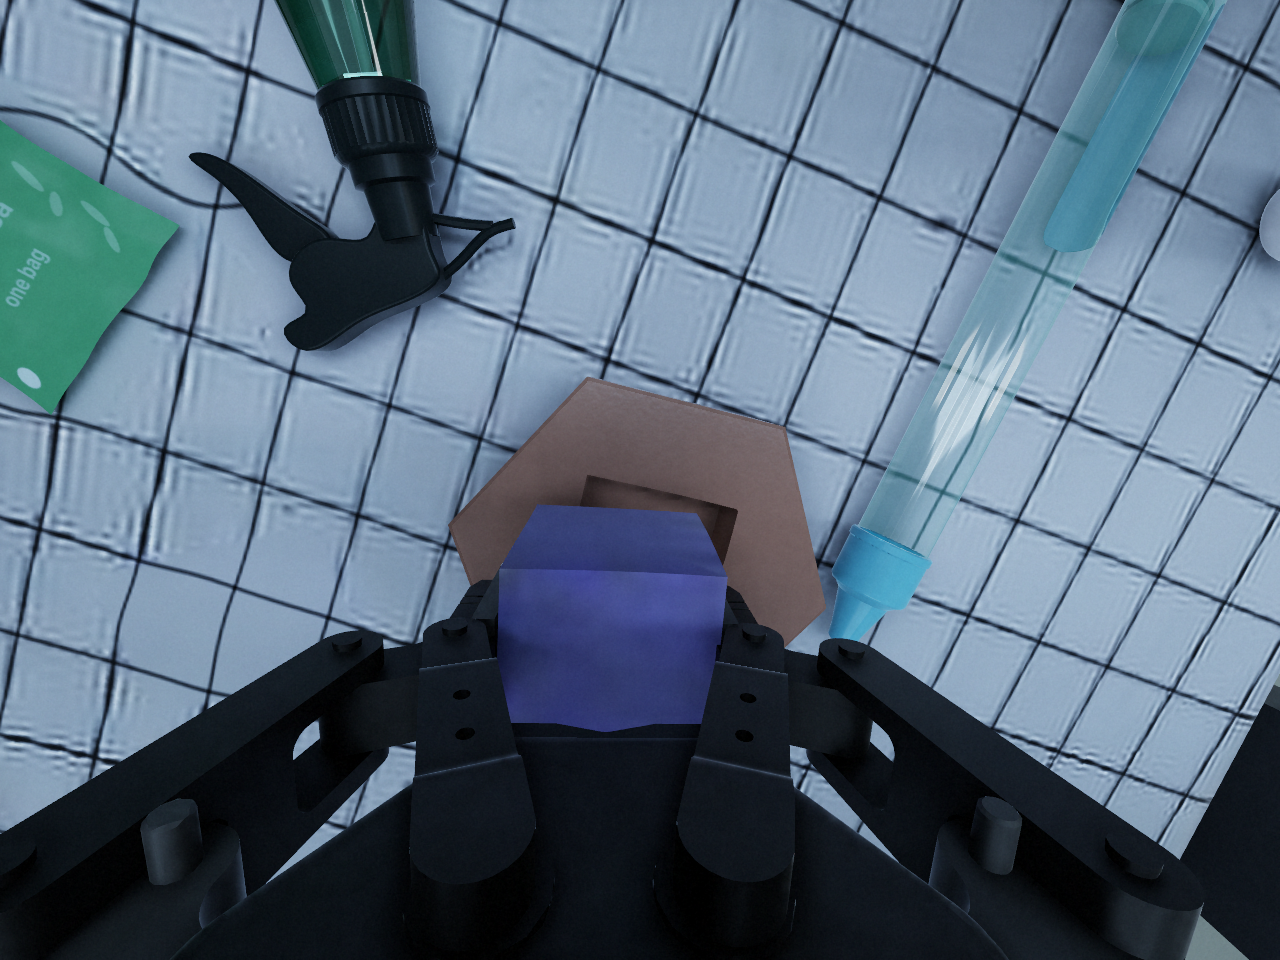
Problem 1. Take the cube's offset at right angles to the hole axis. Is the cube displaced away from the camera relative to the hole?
No

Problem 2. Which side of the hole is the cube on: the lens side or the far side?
the lens side

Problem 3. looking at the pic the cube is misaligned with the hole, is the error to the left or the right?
to the left

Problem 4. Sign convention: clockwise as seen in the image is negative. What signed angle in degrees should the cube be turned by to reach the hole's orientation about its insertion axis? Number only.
-10.1

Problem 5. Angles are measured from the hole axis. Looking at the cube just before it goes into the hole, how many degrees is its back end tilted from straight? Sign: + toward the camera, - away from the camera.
-2.1°

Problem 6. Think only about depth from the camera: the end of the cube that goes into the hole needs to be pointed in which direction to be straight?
Away from the camera
